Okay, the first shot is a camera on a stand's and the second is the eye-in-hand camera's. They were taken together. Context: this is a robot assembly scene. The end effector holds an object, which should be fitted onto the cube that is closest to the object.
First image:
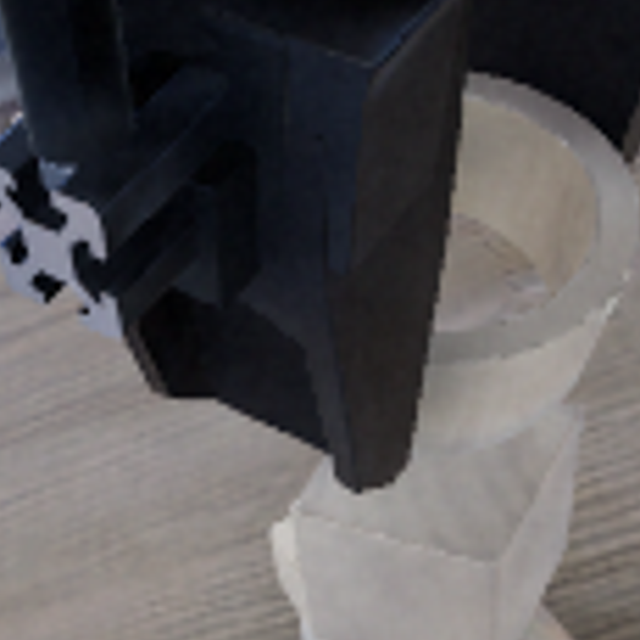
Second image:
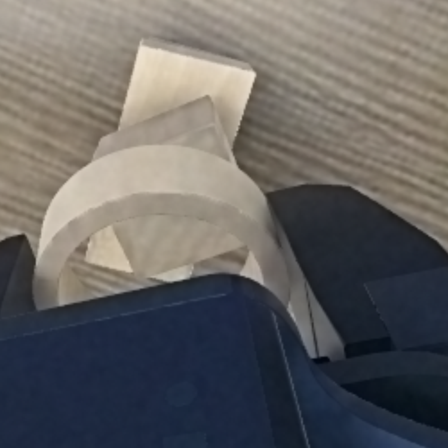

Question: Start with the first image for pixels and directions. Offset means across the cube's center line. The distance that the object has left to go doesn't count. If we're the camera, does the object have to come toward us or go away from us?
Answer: away from us
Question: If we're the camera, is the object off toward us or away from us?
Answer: toward us
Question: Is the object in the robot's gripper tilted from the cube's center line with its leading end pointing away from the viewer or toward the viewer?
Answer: away
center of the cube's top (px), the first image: (434, 457)
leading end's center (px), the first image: (401, 310)
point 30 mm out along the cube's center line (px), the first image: (432, 268)
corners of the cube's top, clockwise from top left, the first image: (381, 360), (586, 403), (499, 573), (286, 510)
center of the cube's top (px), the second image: (174, 207)
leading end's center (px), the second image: (156, 245)
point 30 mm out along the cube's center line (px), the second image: (174, 263)
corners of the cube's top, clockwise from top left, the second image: (84, 171), (218, 119), (263, 242), (134, 285)
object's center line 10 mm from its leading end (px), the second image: (158, 279)
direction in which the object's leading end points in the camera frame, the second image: [0.06, -0.59, 0.80]
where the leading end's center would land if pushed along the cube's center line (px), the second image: (159, 199)
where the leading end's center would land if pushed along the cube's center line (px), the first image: (407, 465)
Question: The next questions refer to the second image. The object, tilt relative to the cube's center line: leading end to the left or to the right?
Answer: left
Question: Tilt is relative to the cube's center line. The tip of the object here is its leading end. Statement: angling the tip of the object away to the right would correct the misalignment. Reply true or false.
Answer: true
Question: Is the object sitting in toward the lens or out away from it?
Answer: in
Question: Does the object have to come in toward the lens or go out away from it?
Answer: out
